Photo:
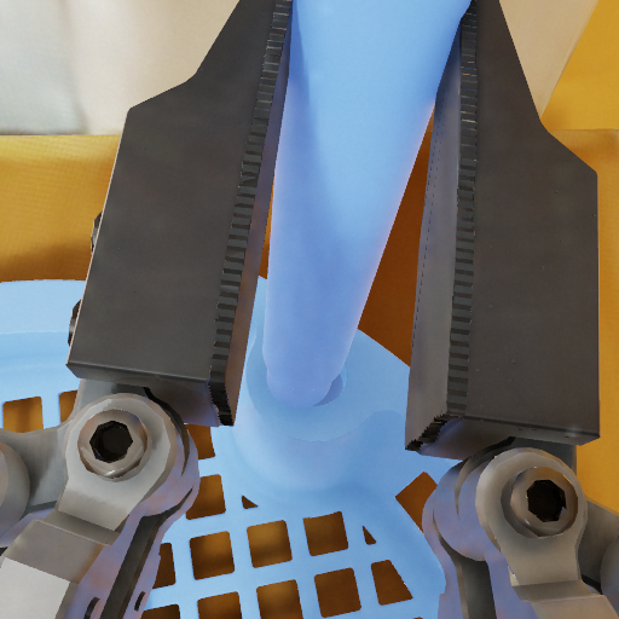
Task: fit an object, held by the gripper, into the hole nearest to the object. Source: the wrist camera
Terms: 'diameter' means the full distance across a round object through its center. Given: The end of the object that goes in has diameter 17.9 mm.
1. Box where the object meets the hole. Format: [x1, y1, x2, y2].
[160, 250, 370, 460]
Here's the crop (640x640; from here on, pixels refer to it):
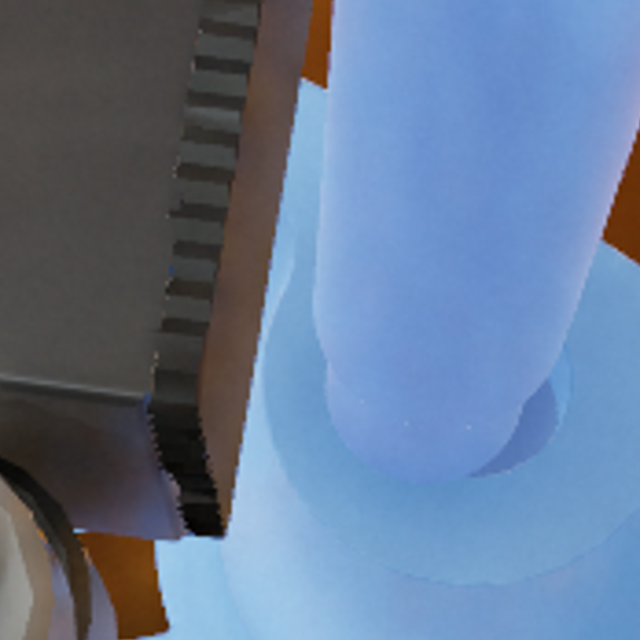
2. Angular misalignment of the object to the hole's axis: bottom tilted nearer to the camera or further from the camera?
Nearer
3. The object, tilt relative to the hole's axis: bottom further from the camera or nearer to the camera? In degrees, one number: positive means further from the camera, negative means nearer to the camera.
-3
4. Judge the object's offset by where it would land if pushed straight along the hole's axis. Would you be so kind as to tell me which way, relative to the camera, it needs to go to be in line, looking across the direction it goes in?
Away from the camera
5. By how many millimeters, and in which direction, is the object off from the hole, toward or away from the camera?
3.5 mm toward the camera
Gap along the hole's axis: 3.6 mm
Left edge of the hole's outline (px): (372, 358)
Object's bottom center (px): (423, 392)
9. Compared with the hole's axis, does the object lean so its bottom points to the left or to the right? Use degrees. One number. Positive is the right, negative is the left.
-1
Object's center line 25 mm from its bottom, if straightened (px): (438, 301)
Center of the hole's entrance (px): (471, 377)
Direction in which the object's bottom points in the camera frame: [-0.08, 0.43, 0.90]
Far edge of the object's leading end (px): (441, 302)
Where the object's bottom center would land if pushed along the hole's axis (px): (421, 404)
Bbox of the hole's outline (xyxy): [371, 282, 571, 475]
